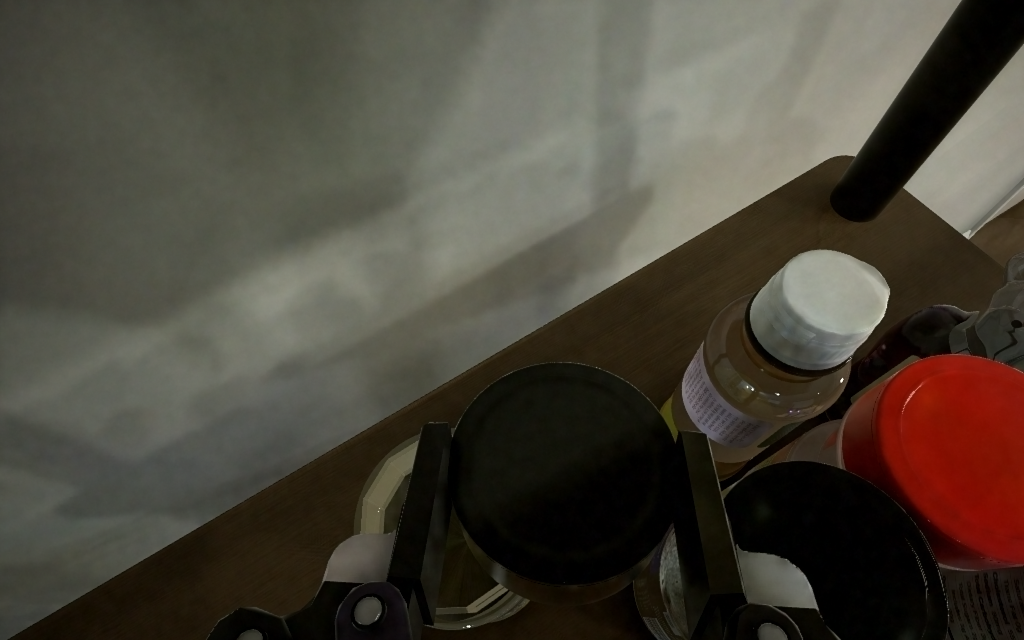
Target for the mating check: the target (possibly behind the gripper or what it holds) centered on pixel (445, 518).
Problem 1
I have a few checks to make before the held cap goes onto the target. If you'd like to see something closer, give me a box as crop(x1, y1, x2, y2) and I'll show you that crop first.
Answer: crop(310, 40, 910, 640)
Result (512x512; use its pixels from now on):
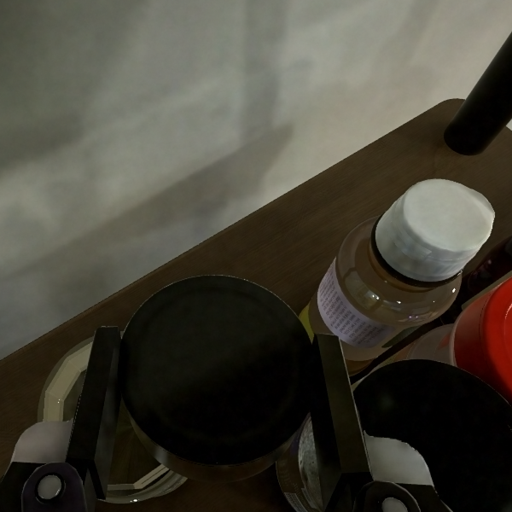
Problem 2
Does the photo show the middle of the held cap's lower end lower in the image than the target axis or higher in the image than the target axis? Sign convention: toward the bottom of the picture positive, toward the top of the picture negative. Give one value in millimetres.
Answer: -5.1
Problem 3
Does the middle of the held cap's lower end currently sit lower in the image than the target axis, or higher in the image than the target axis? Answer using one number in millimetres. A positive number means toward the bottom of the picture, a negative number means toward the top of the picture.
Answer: -5.1
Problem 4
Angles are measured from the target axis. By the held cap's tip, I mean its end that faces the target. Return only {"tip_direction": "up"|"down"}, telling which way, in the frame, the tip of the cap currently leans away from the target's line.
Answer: {"tip_direction": "down"}
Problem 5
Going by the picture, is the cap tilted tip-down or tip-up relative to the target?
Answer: tip-down
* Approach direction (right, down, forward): [0.06, 0.46, 0.89]
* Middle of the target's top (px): [115, 408]
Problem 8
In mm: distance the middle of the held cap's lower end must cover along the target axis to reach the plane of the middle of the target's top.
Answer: Hard to tell when looking along the axis: roughly 0 to 13 mm. A side view would settle it.
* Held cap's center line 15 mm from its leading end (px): [215, 366]
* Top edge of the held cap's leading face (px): [210, 308]
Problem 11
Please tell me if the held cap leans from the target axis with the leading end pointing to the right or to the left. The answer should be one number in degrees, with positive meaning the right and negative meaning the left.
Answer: -1
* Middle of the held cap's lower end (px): [213, 386]
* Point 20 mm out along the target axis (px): [104, 398]
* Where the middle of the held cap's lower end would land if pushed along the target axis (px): [213, 390]
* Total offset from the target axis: 32.0 mm
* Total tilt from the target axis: 10 degrees
